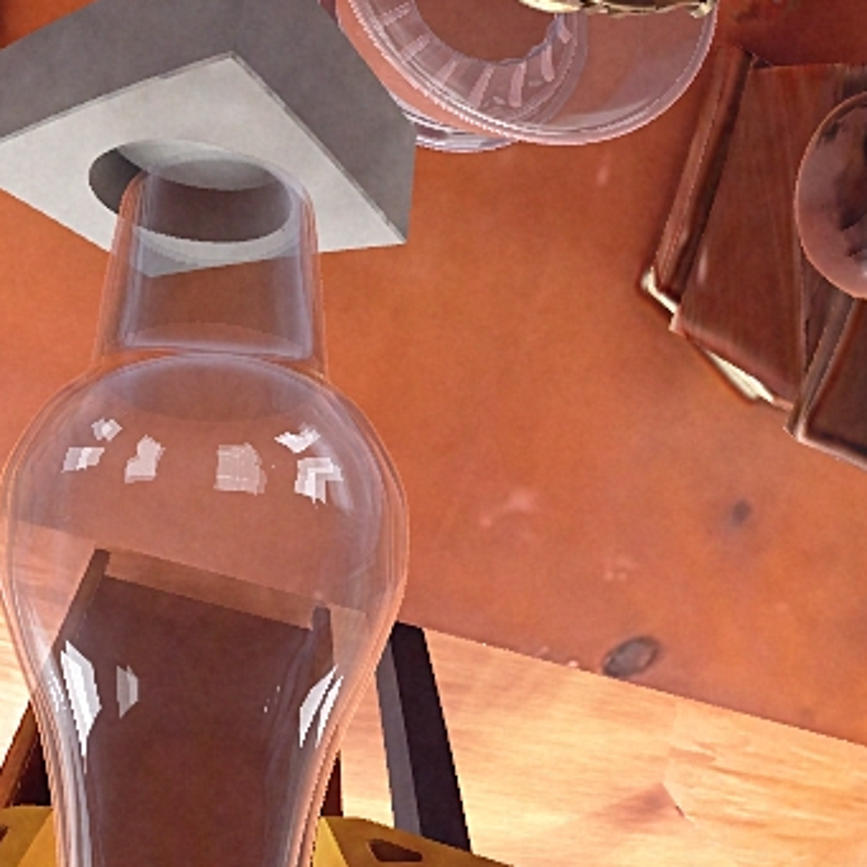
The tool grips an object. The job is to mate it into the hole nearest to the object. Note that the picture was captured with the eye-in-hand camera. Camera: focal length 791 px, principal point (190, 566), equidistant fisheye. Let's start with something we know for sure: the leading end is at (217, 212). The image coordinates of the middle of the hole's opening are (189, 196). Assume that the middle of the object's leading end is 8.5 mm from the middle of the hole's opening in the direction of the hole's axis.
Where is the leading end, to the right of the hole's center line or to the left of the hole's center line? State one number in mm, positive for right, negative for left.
4.7

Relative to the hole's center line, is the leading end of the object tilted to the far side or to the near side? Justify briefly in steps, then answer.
If it were straight, the object would be seen about 62° from end-on
It's seen about 52° from end-on
Its tail end leans 62 - 52 = 10° to the near side, so its leading end points to the far side
So: far side

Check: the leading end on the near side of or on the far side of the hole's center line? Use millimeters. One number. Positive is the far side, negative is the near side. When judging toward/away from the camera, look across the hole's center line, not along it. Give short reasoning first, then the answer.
Leading end at (217, 212), hole at (189, 196)
Gap along the axis ≈ 8.5 mm
Pushed straight in, it lands at (226, 164)
Its miss has a component of 37.7 px to the near side
Scale that way ≈ 3.17 px/mm
Offset = 37.7 / 3.17 = 11.9 mm
So: -11.9

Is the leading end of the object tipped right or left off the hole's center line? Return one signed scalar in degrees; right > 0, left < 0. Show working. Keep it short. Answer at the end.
Leading end at (217, 212)
50 mm back along its center line: (201, 550)
If it were straight, that would be at (152, 554)
The difference has a component of 43.6 px right
At about 7.95 px/mm, that's 43.6 / 7.95 = 5.5 mm
Its tail end leans asin(5.5 / 50) = 6° that way, so its leading end points left
So: -6

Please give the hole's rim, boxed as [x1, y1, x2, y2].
[88, 139, 291, 243]

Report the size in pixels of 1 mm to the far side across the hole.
2.9

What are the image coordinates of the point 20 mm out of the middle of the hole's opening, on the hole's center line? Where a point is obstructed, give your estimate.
(166, 306)

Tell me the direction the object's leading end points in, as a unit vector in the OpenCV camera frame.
[0.05, -0.98, 0.21]

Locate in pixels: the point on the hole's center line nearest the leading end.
(179, 241)
